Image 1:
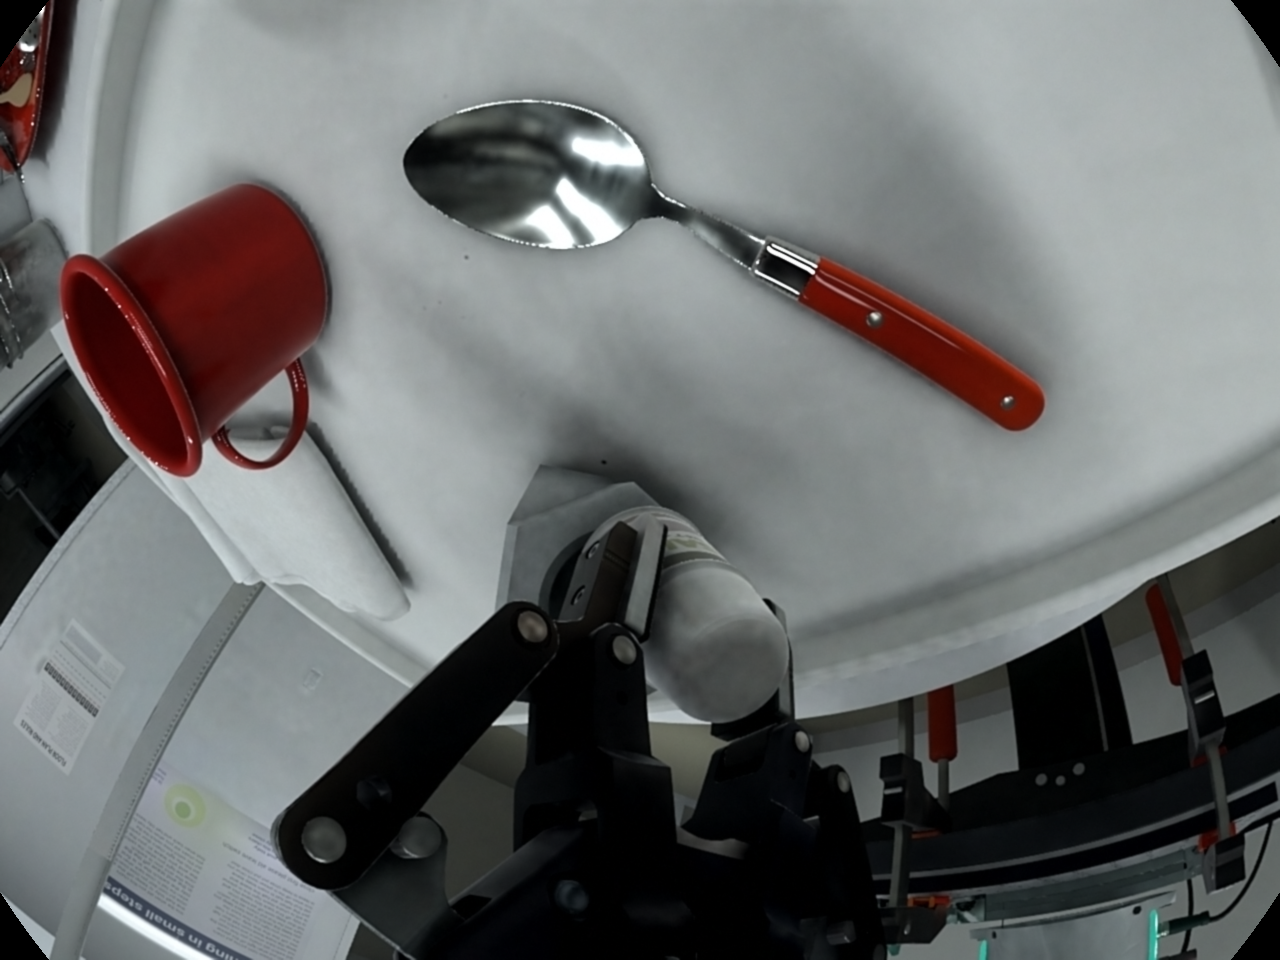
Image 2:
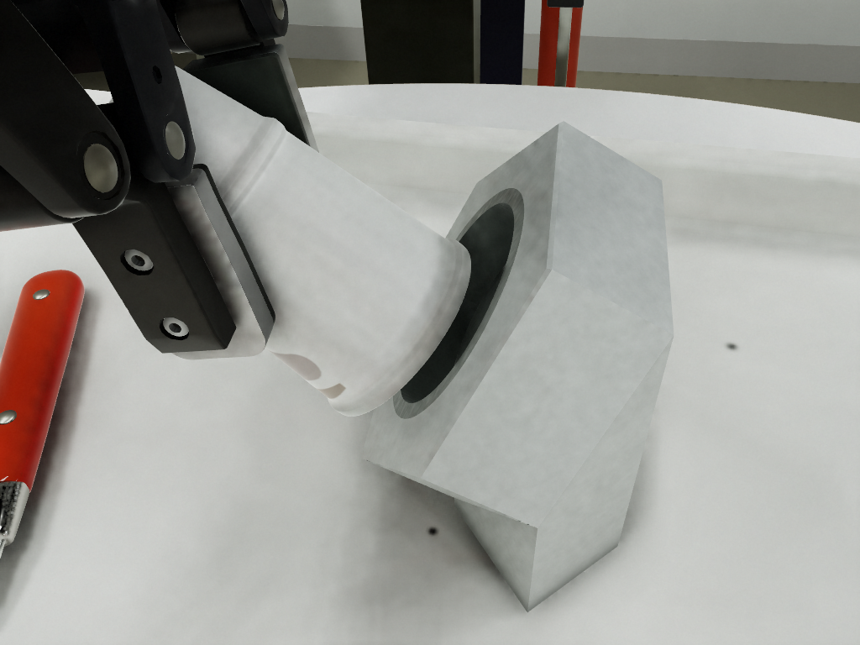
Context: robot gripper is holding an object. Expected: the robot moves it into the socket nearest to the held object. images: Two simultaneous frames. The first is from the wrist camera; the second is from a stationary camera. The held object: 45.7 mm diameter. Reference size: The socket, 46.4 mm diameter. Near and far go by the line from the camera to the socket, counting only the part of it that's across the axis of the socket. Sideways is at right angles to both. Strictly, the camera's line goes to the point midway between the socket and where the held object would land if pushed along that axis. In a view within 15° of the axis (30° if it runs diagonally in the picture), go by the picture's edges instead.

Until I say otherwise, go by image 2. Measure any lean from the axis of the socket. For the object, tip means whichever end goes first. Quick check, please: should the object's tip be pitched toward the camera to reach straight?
Yes

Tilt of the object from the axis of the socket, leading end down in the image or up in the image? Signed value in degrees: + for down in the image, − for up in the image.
10

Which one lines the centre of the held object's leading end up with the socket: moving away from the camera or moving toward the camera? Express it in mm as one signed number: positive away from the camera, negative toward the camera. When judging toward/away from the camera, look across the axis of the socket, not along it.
-9.8

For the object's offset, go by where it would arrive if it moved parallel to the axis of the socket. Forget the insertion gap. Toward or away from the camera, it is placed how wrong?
Too far away from the camera
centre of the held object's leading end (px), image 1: (644, 573)
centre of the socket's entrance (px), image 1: (615, 605)
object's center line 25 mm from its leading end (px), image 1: (668, 599)
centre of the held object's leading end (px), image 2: (400, 328)
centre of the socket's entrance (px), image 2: (452, 301)
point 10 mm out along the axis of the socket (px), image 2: (411, 280)
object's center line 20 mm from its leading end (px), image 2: (329, 275)
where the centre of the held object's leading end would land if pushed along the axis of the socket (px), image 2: (421, 338)
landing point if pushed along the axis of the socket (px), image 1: (638, 571)
